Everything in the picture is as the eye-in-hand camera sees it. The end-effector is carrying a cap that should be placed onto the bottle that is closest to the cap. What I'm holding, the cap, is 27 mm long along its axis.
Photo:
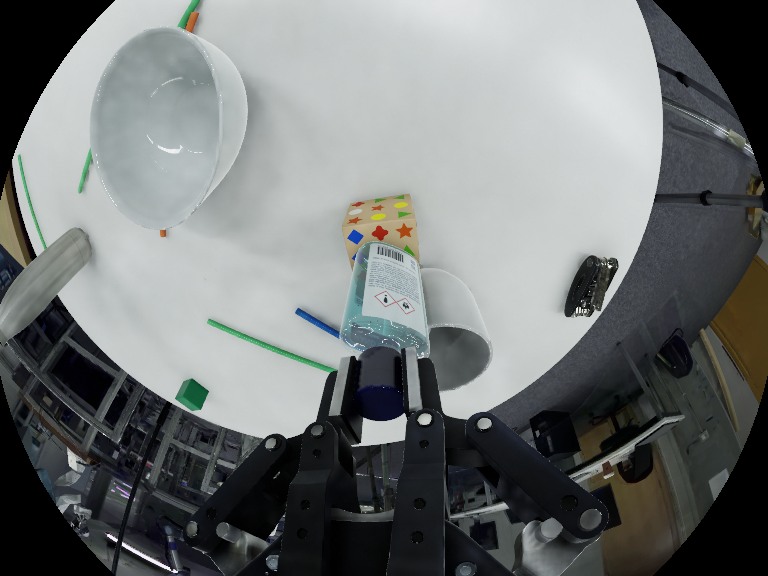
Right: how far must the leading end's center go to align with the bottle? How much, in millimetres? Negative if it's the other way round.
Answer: +2.1
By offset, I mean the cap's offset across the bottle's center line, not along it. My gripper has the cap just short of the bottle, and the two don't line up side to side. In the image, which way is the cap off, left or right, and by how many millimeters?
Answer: Left, 2.1 mm
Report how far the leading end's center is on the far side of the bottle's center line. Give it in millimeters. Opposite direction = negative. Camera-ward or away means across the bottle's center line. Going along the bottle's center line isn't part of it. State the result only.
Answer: +0.4
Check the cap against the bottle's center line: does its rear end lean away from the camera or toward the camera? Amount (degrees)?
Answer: Toward, 11°
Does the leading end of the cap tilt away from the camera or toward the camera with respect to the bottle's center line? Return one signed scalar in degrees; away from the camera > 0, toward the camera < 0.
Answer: +11
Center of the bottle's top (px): (385, 354)
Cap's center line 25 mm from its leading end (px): (380, 403)
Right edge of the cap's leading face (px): (405, 364)
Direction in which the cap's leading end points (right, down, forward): [0.01, -0.44, 0.90]
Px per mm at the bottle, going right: 2.0
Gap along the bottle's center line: 6.5 mm
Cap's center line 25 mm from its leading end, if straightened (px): (379, 409)
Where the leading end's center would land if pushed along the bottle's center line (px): (381, 354)
